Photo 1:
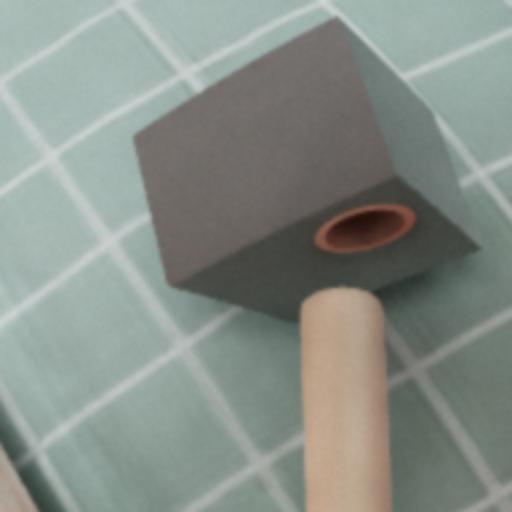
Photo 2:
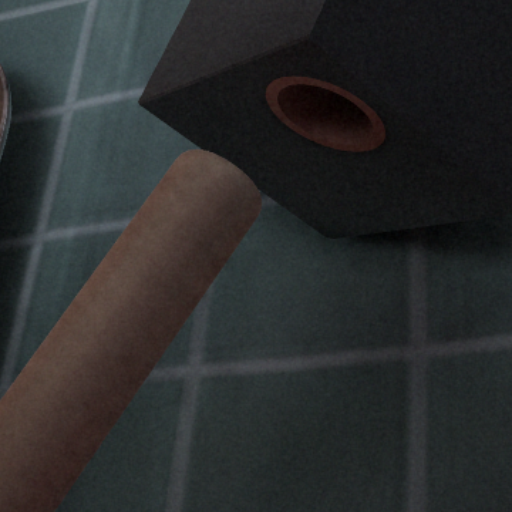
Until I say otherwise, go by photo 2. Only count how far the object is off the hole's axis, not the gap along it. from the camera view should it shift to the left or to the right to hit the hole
to the right
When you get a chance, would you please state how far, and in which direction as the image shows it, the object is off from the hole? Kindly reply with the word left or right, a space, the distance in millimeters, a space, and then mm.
left 10.4 mm
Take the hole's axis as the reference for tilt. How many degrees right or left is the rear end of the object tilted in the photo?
10° left.
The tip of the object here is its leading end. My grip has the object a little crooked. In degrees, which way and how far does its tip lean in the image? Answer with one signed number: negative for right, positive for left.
-10°
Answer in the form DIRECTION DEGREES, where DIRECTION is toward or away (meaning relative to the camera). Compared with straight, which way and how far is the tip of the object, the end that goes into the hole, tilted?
toward 7
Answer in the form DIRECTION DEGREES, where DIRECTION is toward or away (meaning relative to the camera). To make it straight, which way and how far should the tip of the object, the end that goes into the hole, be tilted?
away 7
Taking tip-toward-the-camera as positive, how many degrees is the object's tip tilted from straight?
7 degrees
